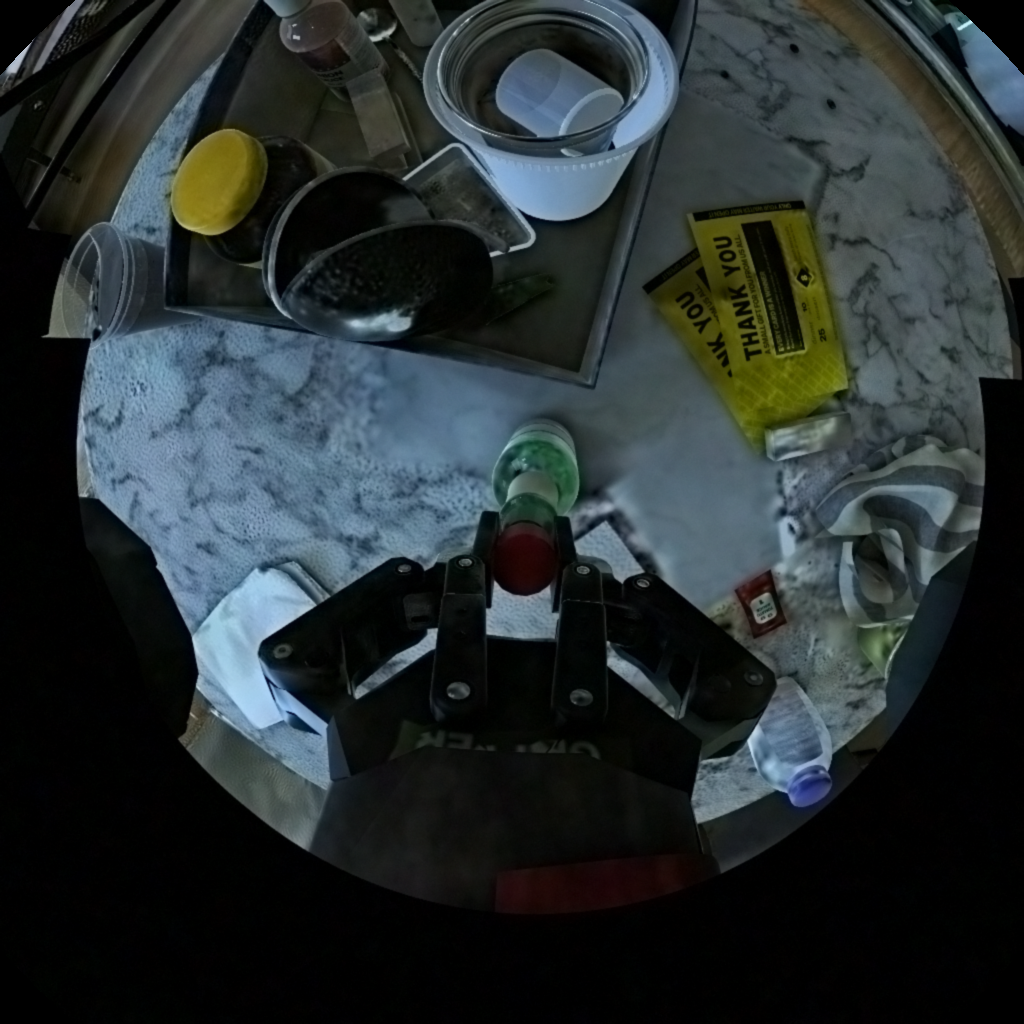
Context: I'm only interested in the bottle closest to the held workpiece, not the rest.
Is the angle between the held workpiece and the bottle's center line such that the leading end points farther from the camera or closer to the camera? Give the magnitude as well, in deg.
farther, 4 deg
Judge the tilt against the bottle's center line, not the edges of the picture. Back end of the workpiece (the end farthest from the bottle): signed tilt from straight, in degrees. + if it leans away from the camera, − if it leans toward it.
-4°
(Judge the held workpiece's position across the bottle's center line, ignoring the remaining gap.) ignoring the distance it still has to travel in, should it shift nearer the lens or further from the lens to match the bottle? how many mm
nearer the lens, 4 mm
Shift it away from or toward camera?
Toward
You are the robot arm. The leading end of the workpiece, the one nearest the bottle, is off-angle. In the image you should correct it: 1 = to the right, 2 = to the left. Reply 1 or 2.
1
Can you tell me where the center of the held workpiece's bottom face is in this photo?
(524, 551)
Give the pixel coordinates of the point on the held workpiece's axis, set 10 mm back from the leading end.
(523, 561)
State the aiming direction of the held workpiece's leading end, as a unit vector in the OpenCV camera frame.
[0.04, -0.26, 0.96]
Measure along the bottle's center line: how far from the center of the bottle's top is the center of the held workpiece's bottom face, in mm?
2 mm
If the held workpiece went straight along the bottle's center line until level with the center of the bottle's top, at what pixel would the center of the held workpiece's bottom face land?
(524, 549)
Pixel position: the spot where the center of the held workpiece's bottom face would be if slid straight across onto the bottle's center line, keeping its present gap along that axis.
(525, 543)
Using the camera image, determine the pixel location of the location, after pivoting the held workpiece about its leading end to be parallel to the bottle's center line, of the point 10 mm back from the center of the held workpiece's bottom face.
(522, 562)
